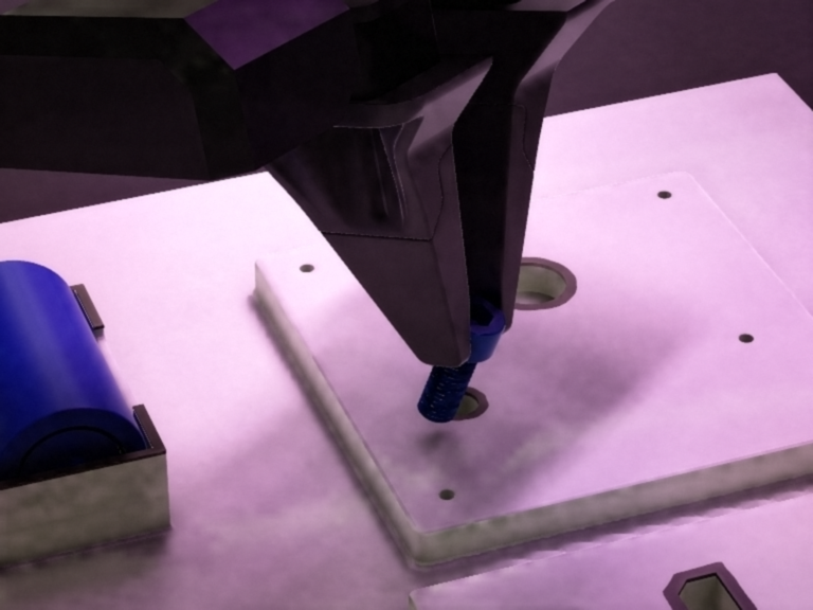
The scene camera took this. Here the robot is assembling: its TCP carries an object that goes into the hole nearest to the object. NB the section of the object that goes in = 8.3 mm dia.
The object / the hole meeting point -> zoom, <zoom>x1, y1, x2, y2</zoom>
<zoom>330, 310, 580, 560</zoom>
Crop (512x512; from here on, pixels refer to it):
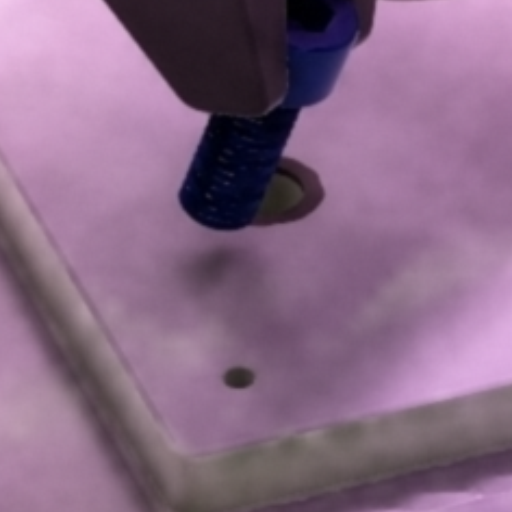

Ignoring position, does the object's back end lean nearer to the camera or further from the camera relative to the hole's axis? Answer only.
nearer

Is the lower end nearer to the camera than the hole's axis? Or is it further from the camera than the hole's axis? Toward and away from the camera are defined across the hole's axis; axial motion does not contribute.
nearer

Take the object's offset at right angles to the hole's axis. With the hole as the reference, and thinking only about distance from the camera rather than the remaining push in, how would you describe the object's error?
Closer to the camera than the target

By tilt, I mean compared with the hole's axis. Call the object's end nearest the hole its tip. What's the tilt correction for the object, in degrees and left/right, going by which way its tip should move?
17.1° right

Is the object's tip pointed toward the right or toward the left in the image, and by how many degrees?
Toward the left, 17.1°
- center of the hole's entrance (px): (262,189)
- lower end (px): (216,205)
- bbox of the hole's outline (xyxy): [220, 165, 304, 214]
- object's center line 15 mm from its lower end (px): (259,102)
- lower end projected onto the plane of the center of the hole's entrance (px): (216,241)
